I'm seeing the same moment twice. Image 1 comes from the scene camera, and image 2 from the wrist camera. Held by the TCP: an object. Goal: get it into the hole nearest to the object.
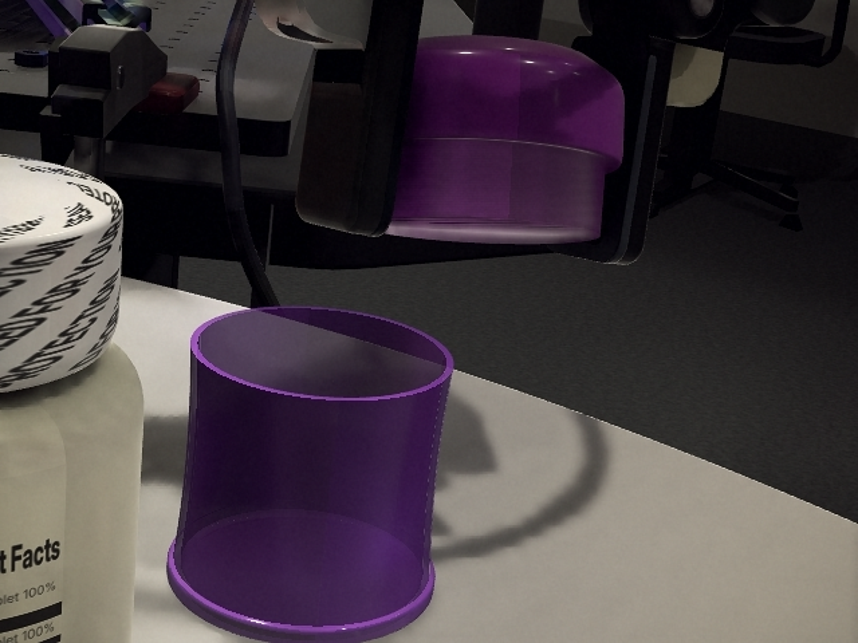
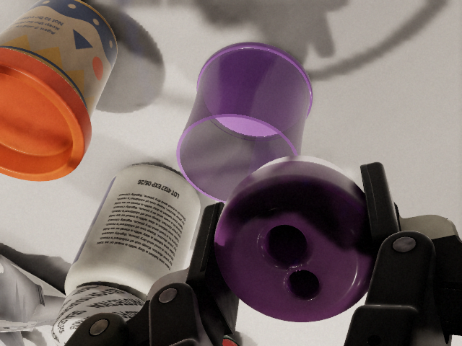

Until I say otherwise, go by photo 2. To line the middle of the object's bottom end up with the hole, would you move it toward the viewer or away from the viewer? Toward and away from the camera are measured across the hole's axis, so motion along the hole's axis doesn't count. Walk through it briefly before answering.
Photo 2: leading end at (300, 215), hole at (237, 163)
Photo 1: leading end at (478, 230), hole at (323, 349)
Let g be the gap along the axis, d the offset away from photo 2's camera, and s the offset to the right in photo 2
s ≈ 23.3 mm
In photo 2 it looks 11.0 mm out along the axis: 0.7 g + 0.72 d - 0.06 s = 11.0
In photo 1 it looks 21.8 mm out along the axis: 0.94 g - 0.35 d = 21.8
Solving: g = 21.7 mm, d = -3.9 mm
Final answer: away
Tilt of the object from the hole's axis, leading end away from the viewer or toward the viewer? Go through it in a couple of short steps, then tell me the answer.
If it were straight, the object would be seen about 48° from end-on
It's seen about 27° from end-on
Its tail end leans 48 - 27 = 21° toward the viewer, so its leading end points away from the viewer
Final answer: away
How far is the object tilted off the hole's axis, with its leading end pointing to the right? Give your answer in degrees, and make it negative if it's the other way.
3
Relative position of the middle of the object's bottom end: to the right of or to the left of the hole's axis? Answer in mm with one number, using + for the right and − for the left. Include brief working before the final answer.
Leading end at (300, 215), hole at (237, 163)
Gap along the axis ≈ 21.9 mm
Pushed straight in, it lands at (305, 167)
Its miss has a component of 68.1 px to the right
Scale that way ≈ 2.92 px/mm
Offset = 68.1 / 2.92 = 23.3 mm
Final answer: 23.3
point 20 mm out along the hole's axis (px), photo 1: (334, 233)
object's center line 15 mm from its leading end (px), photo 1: (482, 140)
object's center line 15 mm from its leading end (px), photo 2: (297, 238)
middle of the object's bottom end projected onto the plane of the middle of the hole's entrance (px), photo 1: (462, 355)
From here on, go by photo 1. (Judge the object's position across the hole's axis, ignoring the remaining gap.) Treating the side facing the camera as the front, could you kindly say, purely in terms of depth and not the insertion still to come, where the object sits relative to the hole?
Behind it
